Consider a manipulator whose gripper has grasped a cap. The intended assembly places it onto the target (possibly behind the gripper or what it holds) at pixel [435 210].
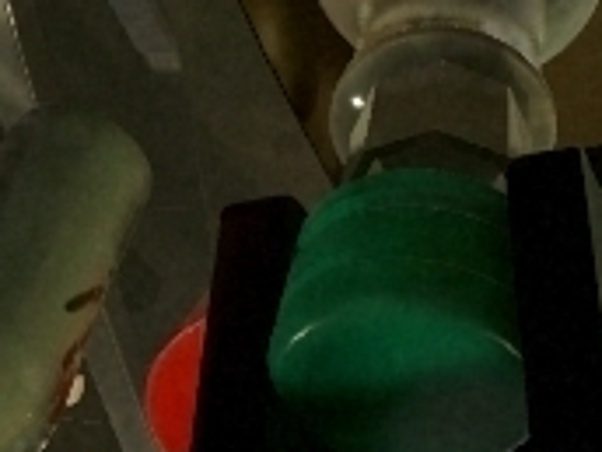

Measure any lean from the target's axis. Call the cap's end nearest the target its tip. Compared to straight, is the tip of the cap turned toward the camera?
Yes
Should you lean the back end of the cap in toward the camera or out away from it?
toward
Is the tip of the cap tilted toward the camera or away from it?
toward
